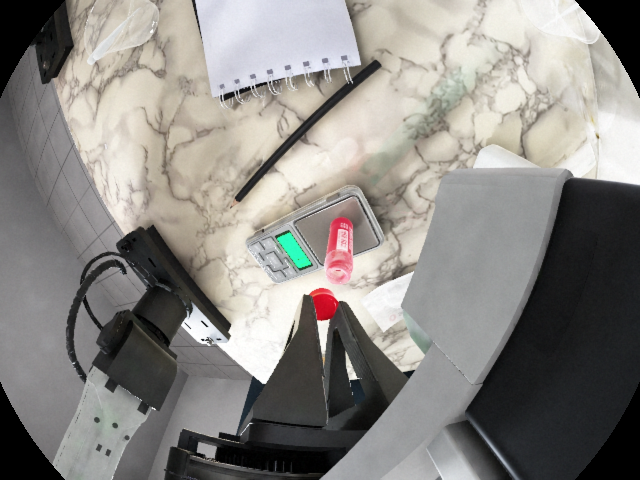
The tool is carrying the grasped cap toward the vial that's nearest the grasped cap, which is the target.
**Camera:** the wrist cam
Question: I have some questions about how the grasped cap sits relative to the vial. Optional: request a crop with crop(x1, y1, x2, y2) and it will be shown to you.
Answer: crop(270, 230, 370, 330)
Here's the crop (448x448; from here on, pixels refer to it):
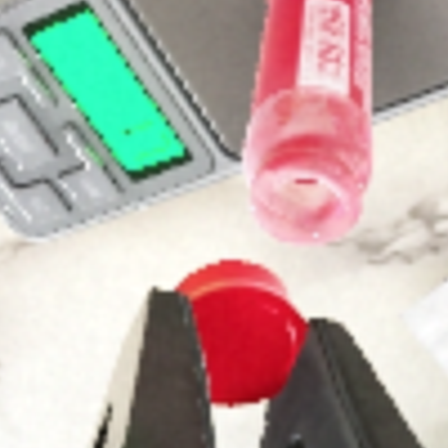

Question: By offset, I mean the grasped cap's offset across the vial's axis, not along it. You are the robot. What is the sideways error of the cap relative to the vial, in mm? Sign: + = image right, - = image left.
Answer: -8.5 mm

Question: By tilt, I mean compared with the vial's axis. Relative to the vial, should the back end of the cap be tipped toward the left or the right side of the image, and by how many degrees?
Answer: Toward the left side, 10 degrees

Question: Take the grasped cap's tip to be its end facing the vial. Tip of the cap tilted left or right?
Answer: Left
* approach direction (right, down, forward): [0.11, -0.54, 0.83]
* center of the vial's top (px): (305, 207)

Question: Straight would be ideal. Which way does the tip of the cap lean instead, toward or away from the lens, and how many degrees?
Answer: Away from the lens, 14°
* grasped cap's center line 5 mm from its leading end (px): (232, 333)
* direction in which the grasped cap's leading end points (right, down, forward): [-0.09, -0.34, 0.94]
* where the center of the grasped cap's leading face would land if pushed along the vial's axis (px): (241, 227)
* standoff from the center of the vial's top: 16.0 mm
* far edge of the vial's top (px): (299, 248)

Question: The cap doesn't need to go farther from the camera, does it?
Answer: No, it doesn't.
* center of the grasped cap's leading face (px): (229, 310)
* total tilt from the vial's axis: 17 degrees
